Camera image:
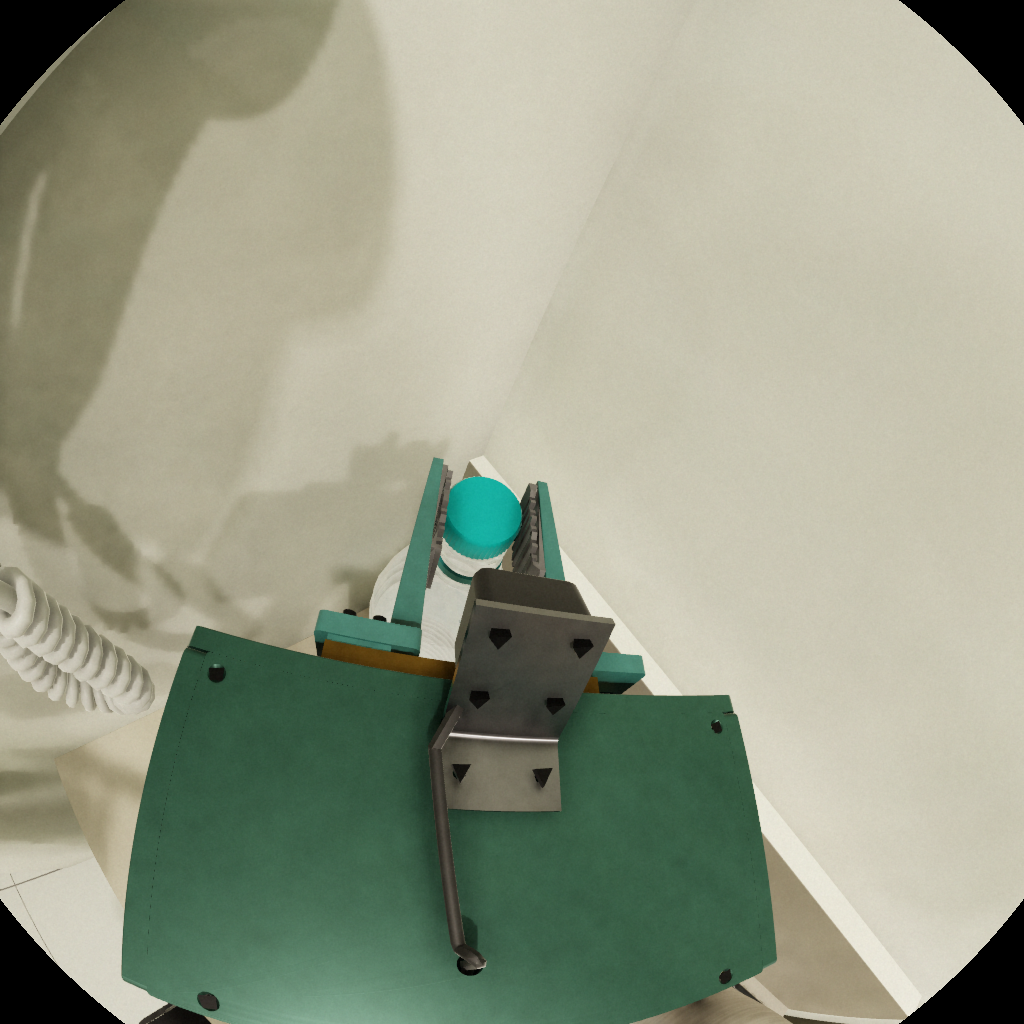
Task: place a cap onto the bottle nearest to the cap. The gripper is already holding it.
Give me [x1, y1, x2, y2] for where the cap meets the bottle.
[400, 470, 540, 610]
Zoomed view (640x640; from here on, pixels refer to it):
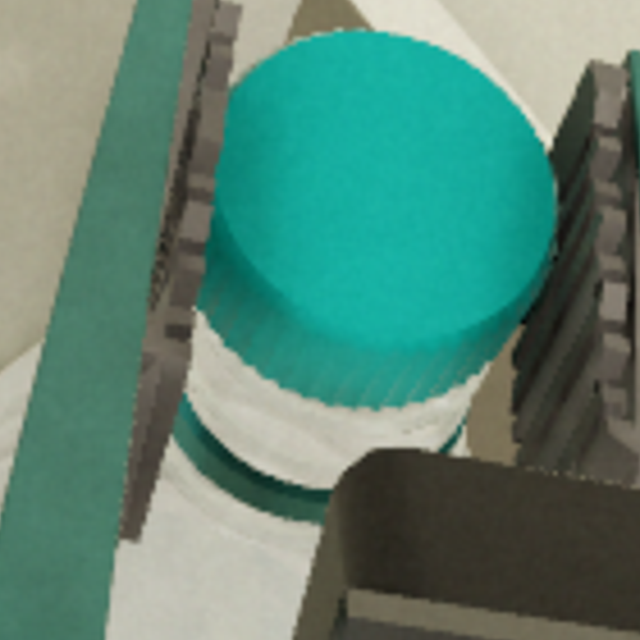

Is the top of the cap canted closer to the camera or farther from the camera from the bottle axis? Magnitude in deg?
8° closer

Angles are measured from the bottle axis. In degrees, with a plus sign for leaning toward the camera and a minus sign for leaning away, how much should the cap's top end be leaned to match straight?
-8°

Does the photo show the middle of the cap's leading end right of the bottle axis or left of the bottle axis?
left

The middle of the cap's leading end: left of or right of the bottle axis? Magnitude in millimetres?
1.5 mm left

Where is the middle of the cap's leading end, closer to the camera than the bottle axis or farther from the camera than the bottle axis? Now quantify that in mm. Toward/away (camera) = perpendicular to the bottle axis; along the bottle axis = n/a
2.6 mm farther

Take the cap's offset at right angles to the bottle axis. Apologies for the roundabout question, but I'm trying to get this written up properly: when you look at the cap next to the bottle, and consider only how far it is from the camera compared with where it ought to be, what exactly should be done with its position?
Move it closer to the camera

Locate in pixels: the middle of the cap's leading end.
(354, 243)

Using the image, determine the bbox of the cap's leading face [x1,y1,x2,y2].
[175, 88, 527, 411]

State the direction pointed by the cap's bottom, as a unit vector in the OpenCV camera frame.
[-0.29, 0.48, 0.83]

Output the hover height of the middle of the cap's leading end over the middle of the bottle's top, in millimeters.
3.5

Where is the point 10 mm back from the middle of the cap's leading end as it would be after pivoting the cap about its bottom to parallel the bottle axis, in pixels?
(386, 176)

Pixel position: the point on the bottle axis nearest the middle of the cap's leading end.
(360, 272)

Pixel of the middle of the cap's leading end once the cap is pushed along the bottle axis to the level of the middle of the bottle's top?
(344, 266)
